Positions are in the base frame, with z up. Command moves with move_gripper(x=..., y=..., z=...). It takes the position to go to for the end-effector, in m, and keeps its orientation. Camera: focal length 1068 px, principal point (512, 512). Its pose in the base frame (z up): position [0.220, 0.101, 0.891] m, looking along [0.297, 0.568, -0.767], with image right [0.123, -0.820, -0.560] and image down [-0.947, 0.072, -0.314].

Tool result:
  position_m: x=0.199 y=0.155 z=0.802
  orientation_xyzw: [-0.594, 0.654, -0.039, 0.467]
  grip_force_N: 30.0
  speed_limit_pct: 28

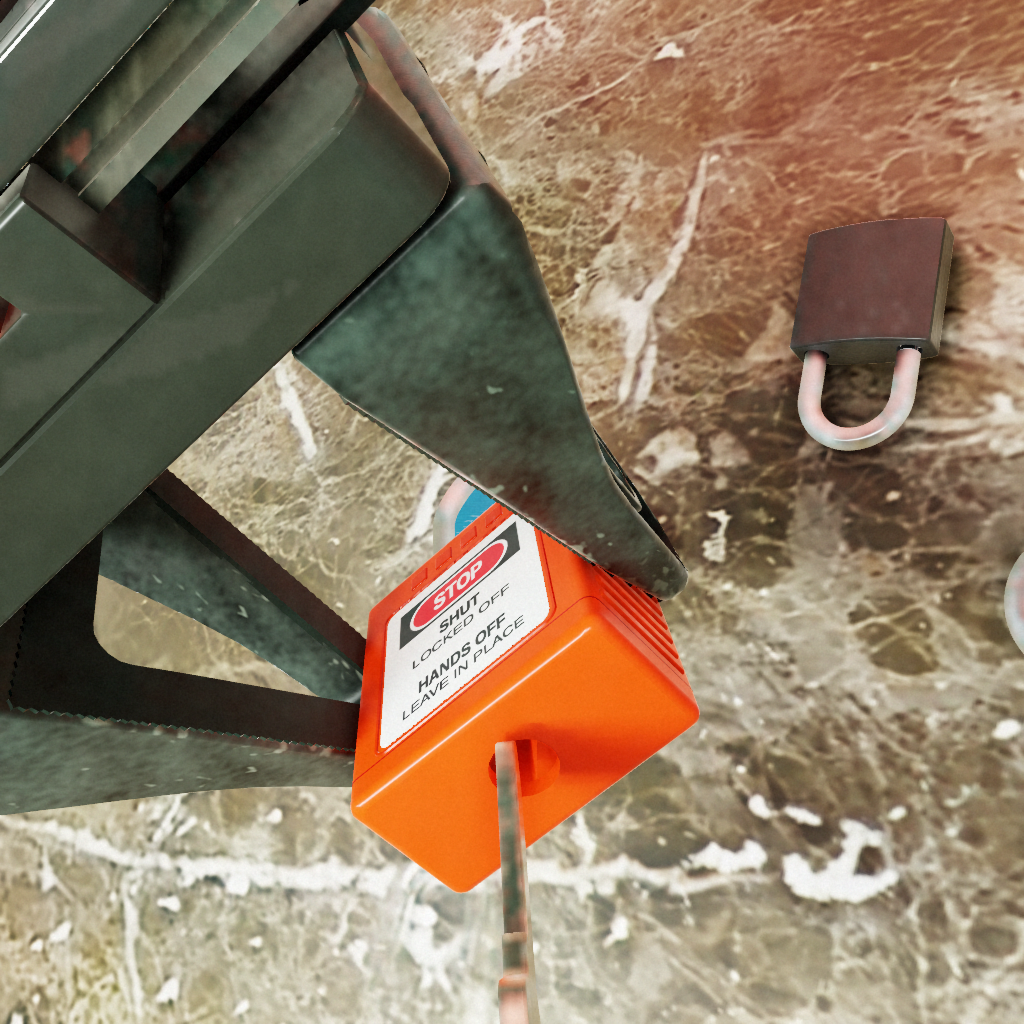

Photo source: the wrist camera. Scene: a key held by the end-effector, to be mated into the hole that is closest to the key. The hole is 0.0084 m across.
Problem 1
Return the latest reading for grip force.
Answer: 30.0 N

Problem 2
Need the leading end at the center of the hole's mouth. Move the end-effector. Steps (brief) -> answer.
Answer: Now at x=0.199 y=0.155 z=0.802
Move by x=-0.002 y=0.000 z=-0.004
x: 0.199 - 0.002 = 0.197
y: 0.155 + 0.000 = 0.155
z: 0.802 - 0.004 = 0.798
Answer: move_gripper(x=0.197, y=0.155, z=0.798)

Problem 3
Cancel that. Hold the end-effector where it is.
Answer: move_gripper(x=0.199, y=0.155, z=0.802)
